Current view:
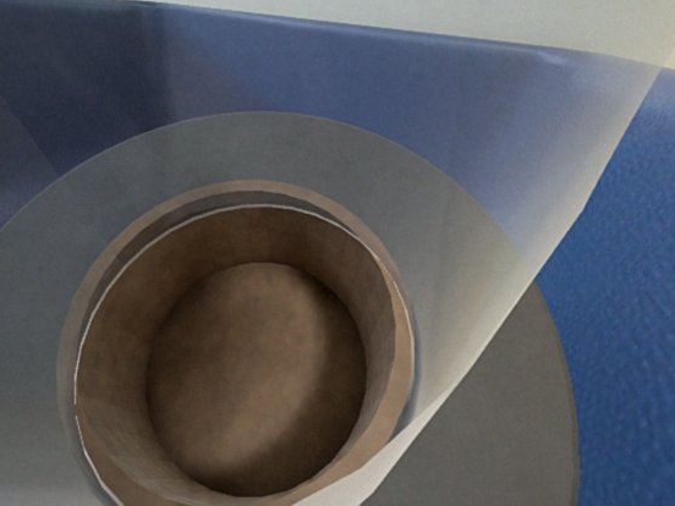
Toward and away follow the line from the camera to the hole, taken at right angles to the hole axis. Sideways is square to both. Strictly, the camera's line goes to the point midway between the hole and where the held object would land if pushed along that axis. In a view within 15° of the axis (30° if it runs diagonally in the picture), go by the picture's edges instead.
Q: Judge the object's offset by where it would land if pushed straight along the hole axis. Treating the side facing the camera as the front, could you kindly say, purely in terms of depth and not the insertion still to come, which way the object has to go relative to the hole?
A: Toward the back

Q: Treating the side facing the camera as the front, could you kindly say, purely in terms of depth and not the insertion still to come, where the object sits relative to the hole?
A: In front of it

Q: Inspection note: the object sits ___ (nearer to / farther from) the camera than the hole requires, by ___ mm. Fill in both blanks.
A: Nearer to, 6.1 mm

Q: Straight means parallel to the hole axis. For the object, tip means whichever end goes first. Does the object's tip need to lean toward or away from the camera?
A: It needs to lean away from the camera.

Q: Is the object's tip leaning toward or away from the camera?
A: It's leaning toward the camera.

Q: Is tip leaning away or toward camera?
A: toward
